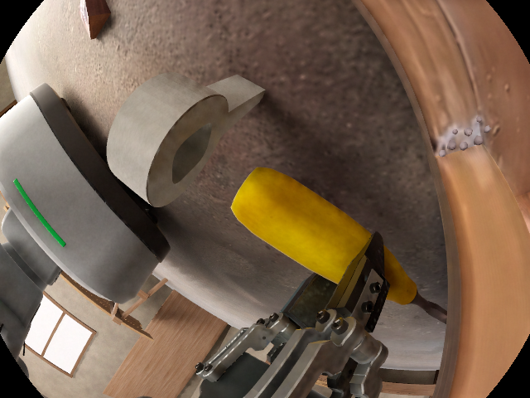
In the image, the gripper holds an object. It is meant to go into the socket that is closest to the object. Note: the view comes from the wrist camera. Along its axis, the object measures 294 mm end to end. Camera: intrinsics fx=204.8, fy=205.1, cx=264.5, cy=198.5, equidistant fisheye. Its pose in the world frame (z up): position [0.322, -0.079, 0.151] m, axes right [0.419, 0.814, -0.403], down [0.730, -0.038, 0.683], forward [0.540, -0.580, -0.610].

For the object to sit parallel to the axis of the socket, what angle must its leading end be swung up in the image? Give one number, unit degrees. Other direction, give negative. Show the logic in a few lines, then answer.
Leading end at (242, 186)
50 mm back along its center line: (318, 235)
If it were straight, that would be at (318, 236)
The difference has a component of 0.1 px up in the image
At about 1.8 px/mm, that's 0.1 / 1.8 = 0.1 mm
Its rear end leans asin(0.1 / 50) = 0° that way
Answer: 0

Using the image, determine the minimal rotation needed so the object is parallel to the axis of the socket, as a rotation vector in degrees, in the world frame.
[0, 0, 0]

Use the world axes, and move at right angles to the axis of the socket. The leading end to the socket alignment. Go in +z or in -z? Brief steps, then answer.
Move down in the image ≈ 0.0 mm, along [0.38, -0.47, 0.80]
Move away from the camera ≈ -4.7 mm, along [0.50, -0.62, -0.60]
z: 0.0 × 0.8 + -4.7 × -0.6 = 2.8 mm
Answer: +z

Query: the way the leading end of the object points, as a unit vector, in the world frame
[-0.78, -0.63, 0.00]
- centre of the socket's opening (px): (192, 153)
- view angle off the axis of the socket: 69°
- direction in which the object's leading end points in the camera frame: [-0.84, -0.54, -0.06]
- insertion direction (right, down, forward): [-0.84, -0.54, -0.06]
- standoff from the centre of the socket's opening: 31.3 mm
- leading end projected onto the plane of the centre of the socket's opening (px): (194, 155)
